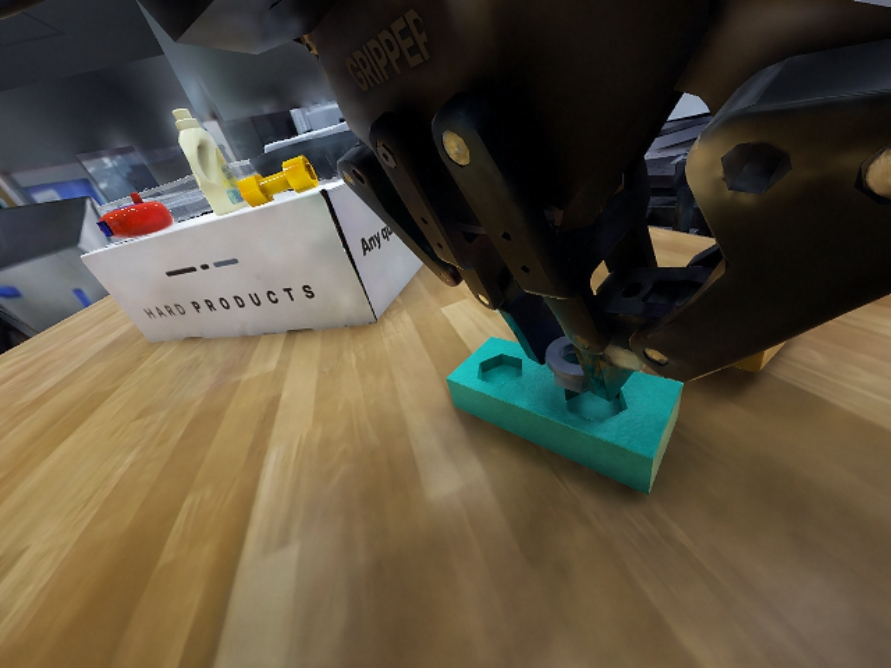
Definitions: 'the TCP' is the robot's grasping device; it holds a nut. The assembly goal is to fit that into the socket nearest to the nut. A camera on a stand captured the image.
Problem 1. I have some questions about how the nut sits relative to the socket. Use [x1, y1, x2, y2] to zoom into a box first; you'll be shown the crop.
[500, 310, 650, 460]
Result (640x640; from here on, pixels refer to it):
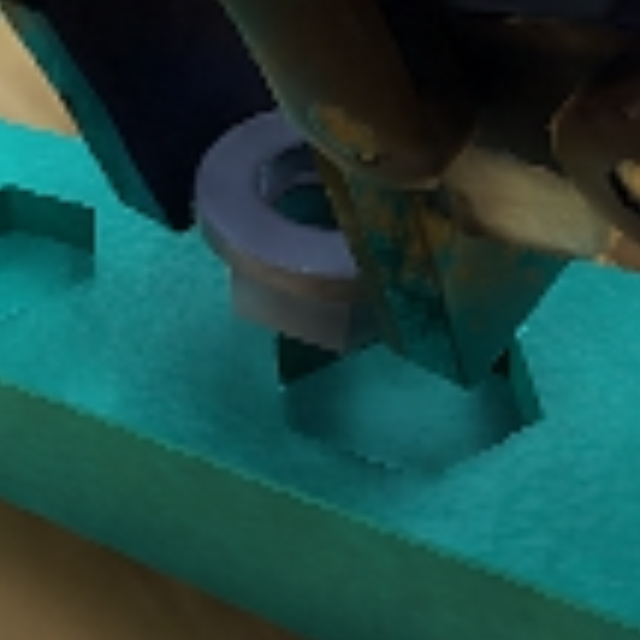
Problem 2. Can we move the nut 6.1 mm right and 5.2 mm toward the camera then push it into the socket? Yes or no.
No. Tilt the nut's rear end 4° away from the camera, pivoting on its bottom. Then make that move, and guide it straight in.
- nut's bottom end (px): (329, 275)
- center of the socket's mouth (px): (402, 376)
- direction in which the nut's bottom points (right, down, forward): [0.23, 0.79, 0.57]
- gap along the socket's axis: 7.8 mm
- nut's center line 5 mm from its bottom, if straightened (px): (327, 234)
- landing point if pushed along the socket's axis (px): (332, 335)
